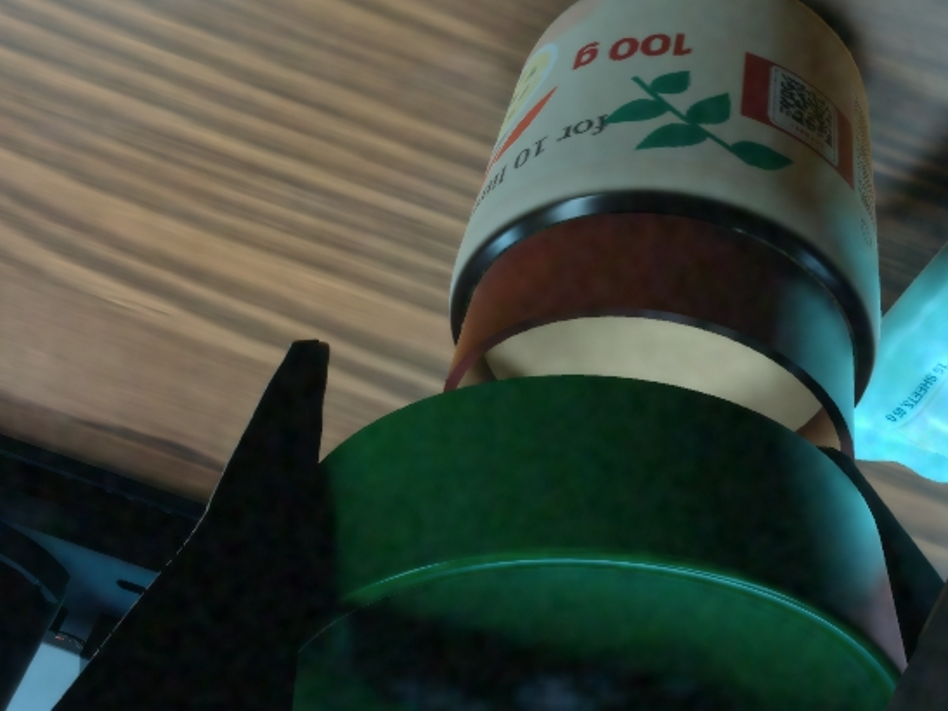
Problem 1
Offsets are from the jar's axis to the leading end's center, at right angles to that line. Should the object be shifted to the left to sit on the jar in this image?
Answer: No
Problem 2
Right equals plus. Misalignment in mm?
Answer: -5.1 mm
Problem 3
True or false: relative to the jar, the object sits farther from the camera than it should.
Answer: False
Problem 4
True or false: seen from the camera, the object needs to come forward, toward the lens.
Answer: False
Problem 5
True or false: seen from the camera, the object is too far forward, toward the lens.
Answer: True
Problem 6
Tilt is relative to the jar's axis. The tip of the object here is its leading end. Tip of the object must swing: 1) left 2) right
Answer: 2
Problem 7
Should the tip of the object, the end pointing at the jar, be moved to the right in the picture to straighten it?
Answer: Yes
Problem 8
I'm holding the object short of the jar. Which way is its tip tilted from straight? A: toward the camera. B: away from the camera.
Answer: B
